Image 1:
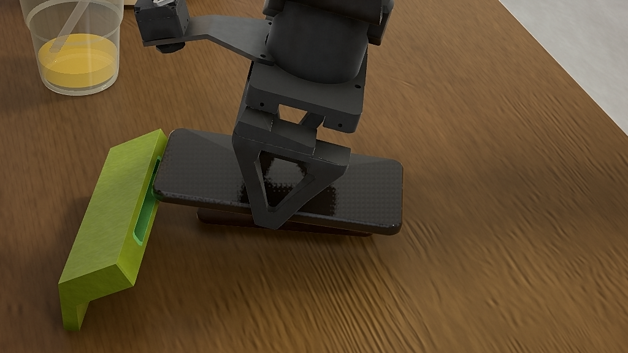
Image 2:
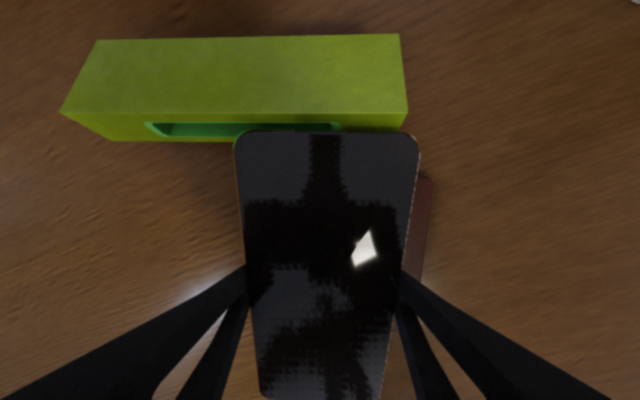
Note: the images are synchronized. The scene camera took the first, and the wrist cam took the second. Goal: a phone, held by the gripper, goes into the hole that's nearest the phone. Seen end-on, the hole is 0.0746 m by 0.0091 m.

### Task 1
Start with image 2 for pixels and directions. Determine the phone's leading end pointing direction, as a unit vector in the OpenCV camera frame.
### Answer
[0.02, -0.96, -0.29]
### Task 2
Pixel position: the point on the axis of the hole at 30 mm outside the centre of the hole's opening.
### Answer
[231, 198]
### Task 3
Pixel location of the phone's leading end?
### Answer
[326, 130]
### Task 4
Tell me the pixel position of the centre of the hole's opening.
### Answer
[243, 130]
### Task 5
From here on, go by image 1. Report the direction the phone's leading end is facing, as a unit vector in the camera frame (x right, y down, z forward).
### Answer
[-0.99, -0.15, -0.01]
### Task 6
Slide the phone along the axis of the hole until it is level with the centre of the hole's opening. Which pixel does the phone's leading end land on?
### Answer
[158, 162]
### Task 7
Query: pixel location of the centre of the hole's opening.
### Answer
[150, 198]
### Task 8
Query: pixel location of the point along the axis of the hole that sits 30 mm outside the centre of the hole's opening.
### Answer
[191, 183]
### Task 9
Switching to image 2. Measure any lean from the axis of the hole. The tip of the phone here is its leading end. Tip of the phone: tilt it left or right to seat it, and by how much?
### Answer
Right by 9°
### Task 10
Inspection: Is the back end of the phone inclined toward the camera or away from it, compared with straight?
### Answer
The back end is inclined 33° away from the camera.
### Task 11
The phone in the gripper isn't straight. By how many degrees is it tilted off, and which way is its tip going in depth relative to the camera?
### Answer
33°, tip toward the camera
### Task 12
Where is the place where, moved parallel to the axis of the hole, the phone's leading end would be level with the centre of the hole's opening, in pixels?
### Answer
[326, 126]
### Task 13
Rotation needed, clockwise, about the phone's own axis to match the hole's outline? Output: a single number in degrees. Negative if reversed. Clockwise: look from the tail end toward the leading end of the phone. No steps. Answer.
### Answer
-2
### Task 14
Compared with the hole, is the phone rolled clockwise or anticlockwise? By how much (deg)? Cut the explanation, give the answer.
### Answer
clockwise, 2 degrees
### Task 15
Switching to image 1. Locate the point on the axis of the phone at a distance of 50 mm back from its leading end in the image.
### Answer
[238, 173]
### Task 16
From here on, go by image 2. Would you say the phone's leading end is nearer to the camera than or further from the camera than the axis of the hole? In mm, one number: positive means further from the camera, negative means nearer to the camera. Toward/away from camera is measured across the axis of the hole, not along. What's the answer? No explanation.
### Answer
-12.0
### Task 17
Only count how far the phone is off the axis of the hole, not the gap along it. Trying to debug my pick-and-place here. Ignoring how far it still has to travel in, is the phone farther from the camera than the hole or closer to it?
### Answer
Closer
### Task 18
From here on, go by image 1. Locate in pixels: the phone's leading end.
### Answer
[161, 161]
